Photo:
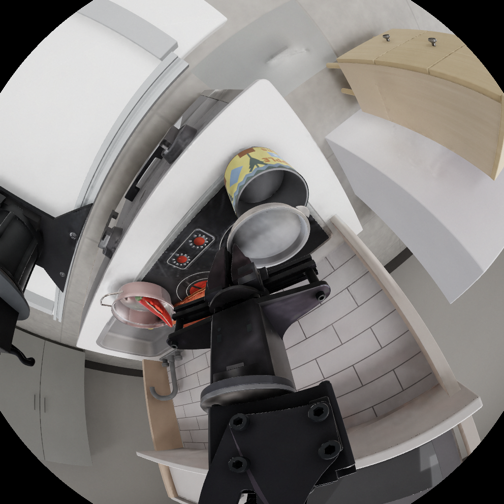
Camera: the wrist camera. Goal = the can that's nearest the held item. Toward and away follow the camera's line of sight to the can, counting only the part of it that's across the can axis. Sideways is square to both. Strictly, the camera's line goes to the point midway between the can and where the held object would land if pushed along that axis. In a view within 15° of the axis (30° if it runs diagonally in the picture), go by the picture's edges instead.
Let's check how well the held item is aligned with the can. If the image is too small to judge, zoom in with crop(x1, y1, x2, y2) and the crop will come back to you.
crop(200, 90, 370, 260)
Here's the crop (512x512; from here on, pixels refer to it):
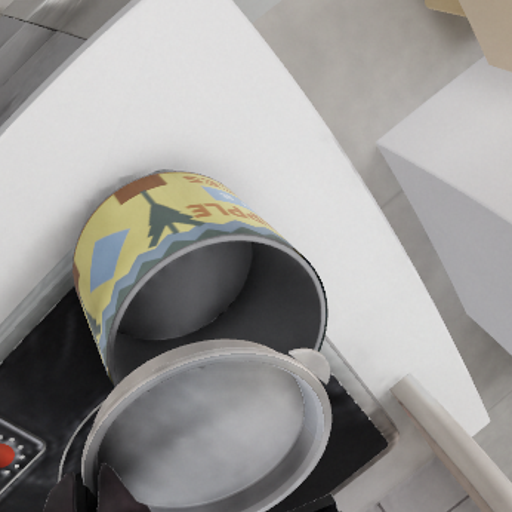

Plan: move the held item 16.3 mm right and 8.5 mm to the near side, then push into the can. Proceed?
No. Tilt the held item's back end 3.4° right, pivoting on its leading end. Then make that move, and slide it straight in.
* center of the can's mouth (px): (222, 342)
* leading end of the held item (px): (201, 431)
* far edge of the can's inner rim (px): (258, 411)
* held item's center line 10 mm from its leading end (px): (212, 458)
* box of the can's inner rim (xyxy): [114, 241, 320, 428]
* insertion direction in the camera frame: [-0.27, -0.70, 0.66]
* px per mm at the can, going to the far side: 2.9
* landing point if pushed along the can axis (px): (182, 393)
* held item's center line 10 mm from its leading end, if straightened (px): (214, 457)
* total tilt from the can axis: 3.8°
